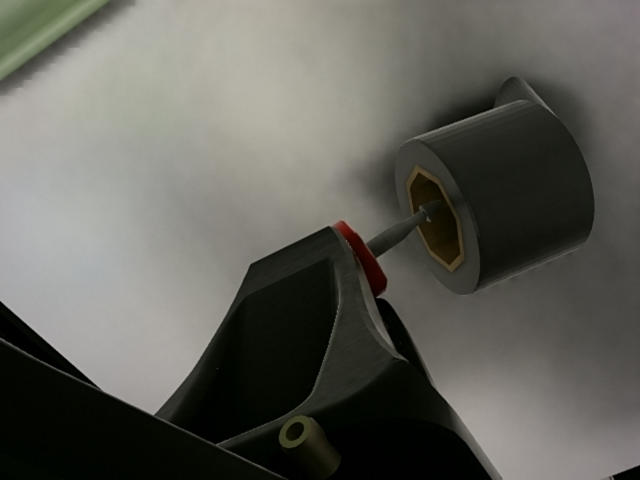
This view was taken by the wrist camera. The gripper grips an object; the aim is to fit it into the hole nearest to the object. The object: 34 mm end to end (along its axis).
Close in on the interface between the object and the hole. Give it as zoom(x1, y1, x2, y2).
zoom(300, 60, 540, 300)
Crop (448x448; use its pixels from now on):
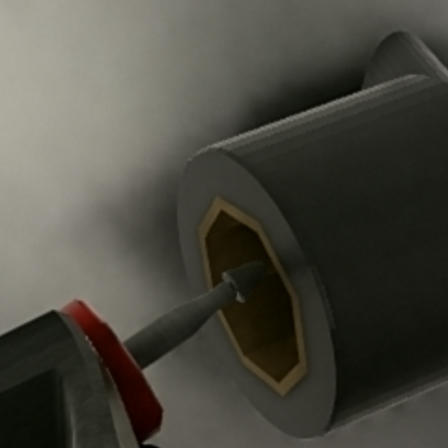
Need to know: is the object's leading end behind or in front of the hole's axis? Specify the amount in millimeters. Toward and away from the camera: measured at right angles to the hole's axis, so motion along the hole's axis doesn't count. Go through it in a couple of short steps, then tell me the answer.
Leading end at (264, 266), hole at (250, 297)
Gap along the axis ≈ 0.6 mm
Pushed straight in, it lands at (268, 264)
Its miss has a component of 29.2 px toward the viewer
Scale that way ≈ 3.35 px/mm
Offset = 29.2 / 3.35 = 8.7 mm
=> in front, 8.7 mm
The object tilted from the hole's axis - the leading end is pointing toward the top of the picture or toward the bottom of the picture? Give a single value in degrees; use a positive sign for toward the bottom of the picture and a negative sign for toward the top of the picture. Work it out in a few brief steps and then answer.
Leading end at (264, 266)
20 mm back along its center line: (121, 363)
If it were straight, that would be at (109, 327)
The difference has a component of 38.6 px toward the bottom of the picture
At about 8.85 px/mm, that's 38.6 / 8.85 = 4.4 mm
Its back end leans asin(4.4 / 20) = 13° that way, so its leading end points toward the top of the picture
=> -13
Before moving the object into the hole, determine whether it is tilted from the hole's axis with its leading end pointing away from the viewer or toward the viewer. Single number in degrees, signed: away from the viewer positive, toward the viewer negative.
-10
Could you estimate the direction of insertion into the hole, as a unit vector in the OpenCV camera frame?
[0.91, -0.35, 0.23]
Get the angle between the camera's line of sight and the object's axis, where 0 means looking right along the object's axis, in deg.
76 degrees
